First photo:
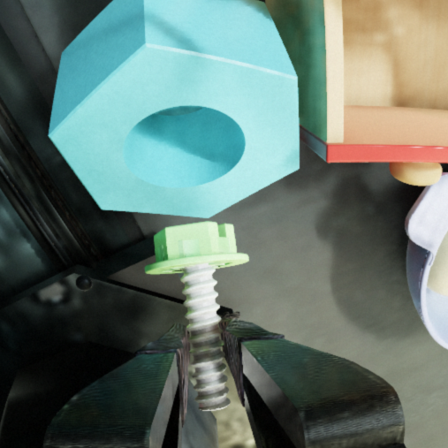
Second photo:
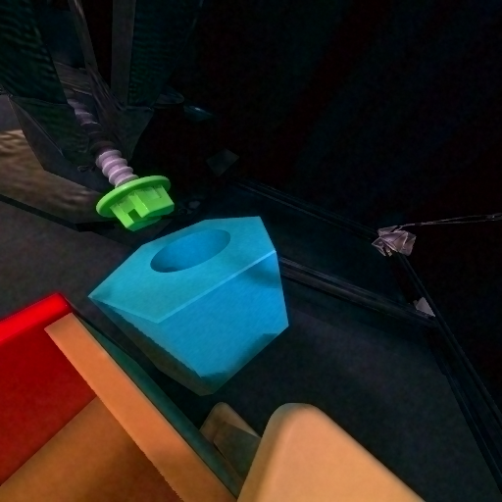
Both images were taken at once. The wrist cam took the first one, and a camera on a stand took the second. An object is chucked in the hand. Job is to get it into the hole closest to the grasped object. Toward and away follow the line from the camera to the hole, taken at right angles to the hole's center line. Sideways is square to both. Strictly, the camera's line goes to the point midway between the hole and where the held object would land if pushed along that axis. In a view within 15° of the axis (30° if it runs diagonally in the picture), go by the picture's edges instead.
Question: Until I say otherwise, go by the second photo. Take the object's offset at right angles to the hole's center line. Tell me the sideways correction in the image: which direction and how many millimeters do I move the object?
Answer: Right, 9.9 mm

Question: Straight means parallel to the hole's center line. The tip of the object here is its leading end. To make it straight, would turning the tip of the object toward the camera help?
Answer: No

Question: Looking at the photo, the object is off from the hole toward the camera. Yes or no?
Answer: No

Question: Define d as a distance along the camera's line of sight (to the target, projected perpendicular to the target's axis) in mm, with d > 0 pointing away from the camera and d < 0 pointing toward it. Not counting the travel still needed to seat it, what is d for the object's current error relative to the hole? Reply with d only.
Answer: 21.4

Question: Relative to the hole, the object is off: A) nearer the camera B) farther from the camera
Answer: B

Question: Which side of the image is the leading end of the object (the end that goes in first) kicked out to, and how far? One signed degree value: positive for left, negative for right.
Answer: -9°

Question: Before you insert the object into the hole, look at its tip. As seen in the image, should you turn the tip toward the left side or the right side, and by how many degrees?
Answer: The left side, 9 degrees

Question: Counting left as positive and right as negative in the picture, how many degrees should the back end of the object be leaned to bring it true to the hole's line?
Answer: -9°
